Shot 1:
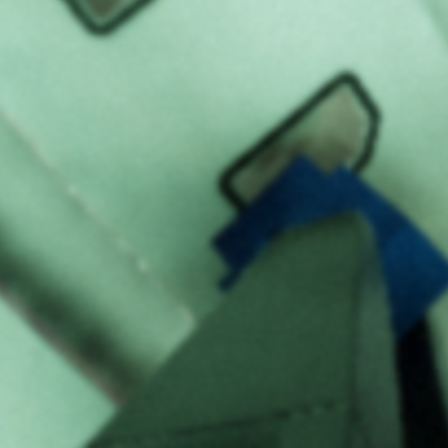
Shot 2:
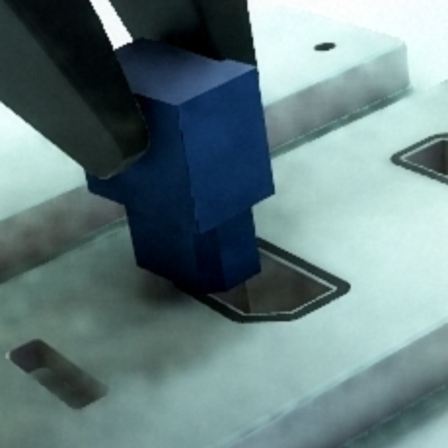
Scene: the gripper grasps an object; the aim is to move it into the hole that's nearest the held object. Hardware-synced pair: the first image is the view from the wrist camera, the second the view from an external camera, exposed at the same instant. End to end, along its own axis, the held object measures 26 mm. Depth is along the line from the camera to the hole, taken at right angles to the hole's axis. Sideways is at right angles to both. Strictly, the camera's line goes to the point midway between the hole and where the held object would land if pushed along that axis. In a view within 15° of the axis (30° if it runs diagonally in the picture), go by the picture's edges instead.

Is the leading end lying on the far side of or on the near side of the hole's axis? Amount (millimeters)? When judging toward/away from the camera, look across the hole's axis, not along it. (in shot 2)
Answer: far side, 5.3 mm

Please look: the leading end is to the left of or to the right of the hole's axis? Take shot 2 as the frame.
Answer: left

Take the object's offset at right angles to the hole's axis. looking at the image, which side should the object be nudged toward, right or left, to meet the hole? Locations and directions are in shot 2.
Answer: right

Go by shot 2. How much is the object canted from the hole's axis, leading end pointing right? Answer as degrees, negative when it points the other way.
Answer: 0
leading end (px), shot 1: [272, 214]
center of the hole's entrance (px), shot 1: [308, 159]
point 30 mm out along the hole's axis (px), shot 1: [433, 267]
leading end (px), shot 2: [193, 266]
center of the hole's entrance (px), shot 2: [251, 279]
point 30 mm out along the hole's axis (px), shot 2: [213, 46]
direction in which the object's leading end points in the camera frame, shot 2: [0.15, 0.88, 0.45]
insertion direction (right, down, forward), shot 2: [0.16, 0.88, 0.45]
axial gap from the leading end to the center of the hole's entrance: 0.2 mm
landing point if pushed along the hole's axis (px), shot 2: [193, 267]
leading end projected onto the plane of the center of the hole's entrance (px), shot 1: [272, 213]
